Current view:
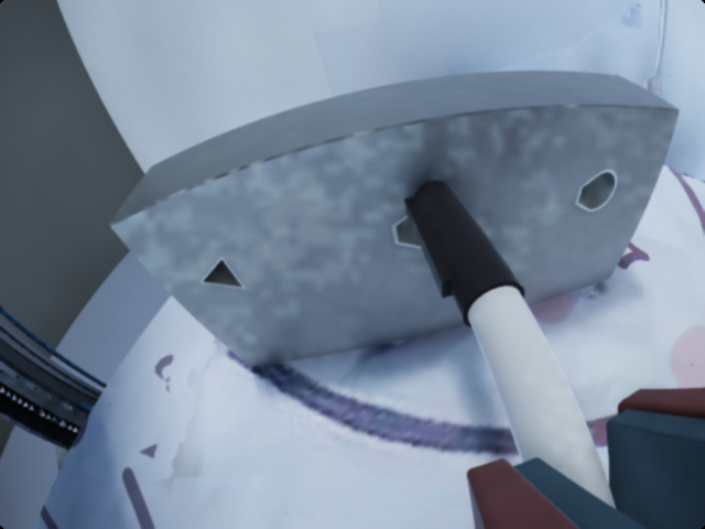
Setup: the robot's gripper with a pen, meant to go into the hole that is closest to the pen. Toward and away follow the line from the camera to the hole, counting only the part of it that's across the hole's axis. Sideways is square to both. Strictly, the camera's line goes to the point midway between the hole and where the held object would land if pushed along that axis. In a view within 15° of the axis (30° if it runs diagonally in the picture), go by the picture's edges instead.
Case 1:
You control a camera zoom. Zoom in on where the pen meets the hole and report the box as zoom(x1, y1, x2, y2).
zoom(330, 90, 660, 420)
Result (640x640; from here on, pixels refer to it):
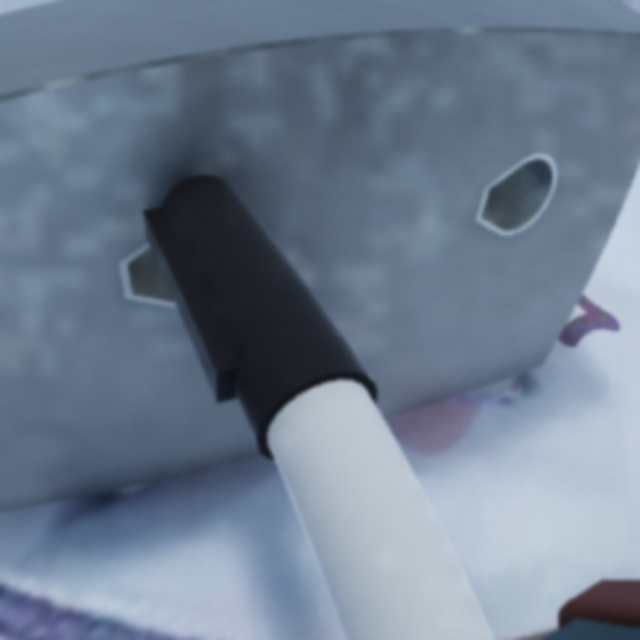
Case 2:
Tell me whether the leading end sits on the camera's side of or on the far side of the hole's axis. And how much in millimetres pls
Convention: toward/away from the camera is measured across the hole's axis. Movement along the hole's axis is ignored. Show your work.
Leading end at (189,209), hole at (189,266)
Gap along the axis ≈ 1.9 mm
Pushed straight in, it lands at (185,201)
Its miss has a component of 60.8 px towards the camera
Scale that way ≈ 5.76 px/mm
Offset = 60.8 / 5.76 = 10.6 mm
So: 10.6 mm to the camera's side
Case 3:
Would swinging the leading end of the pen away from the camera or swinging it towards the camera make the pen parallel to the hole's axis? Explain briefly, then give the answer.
If it were straight, the pen would be seen about 39° from end-on
It's seen about 35° from end-on
Its back end leans 39 - 35 = 4° towards the camera, so its leading end points away from the camera
So: Towards
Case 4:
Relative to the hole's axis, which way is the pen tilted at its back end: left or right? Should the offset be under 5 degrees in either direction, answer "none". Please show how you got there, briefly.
Leading end at (189,209)
50 mm back along its center line: (387,601)
If it were straight, that would be at (359,624)
The difference has a component of 30.8 px right
At about 14.12 px/mm, that's 30.8 / 14.12 = 2.2 mm
Its back end leans asin(2.2 / 50) = 3° that way, so its leading end points left
So: none
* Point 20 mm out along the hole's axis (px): (235,379)
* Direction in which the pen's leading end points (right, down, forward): [-0.10, -0.66, 0.75]
